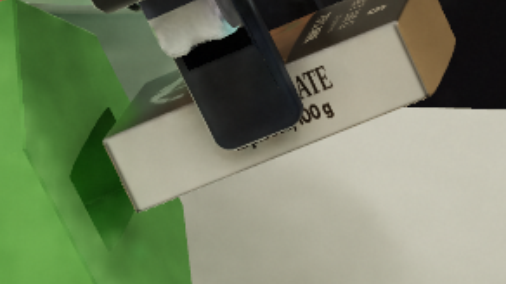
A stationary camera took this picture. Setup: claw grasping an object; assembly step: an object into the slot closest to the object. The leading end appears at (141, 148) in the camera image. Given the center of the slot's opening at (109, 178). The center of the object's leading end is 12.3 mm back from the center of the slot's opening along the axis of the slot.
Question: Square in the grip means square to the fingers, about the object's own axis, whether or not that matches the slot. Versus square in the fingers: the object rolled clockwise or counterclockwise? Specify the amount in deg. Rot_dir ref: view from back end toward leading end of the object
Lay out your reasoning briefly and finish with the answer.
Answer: Across its leading end, its midline runs from (122, 110) to (159, 187)
Square in the fingers, that would run from (122, 110) to (159, 186)
So it's rolled about 2° clockwise
Final answer: 2 degrees clockwise

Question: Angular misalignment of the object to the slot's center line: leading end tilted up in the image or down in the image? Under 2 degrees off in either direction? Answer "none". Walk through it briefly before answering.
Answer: Leading end at (141, 148)
50 mm back along its center line: (333, 70)
If it were straight, that would be at (332, 67)
The difference has a component of 3.3 px down in the image
At about 4.34 px/mm, that's 3.3 / 4.34 = 0.8 mm
Its back end leans asin(0.8 / 50) = 1° that way, so its leading end points up in the image
Final answer: none

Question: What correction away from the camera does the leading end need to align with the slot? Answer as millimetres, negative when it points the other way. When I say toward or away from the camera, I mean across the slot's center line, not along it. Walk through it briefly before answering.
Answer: Leading end at (141, 148), slot at (109, 178)
Gap along the axis ≈ 12.3 mm
Pushed straight in, it lands at (95, 168)
Its miss has a component of 8.8 px closer to the camera
Scale that way ≈ 1.3 px/mm
Offset = 8.8 / 1.3 = 6.8 mm
Final answer: 6.8

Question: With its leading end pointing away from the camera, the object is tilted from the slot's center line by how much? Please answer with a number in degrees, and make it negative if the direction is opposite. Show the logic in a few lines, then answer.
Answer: Leading end at (141, 148)
50 mm back along its center line: (333, 70)
If it were straight, that would be at (332, 67)
The difference has a component of 0.3 px closer to the camera
At about 1.03 px/mm, that's 0.3 / 1.03 = 0.3 mm
Its back end leans asin(0.3 / 50) = 0° that way
Final answer: 0

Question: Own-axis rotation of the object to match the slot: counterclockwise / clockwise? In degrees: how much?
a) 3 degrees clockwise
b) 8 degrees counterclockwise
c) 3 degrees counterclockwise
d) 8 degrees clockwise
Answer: c
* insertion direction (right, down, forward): [-0.87, 0.37, 0.33]
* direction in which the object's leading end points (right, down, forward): [-0.87, 0.35, 0.34]
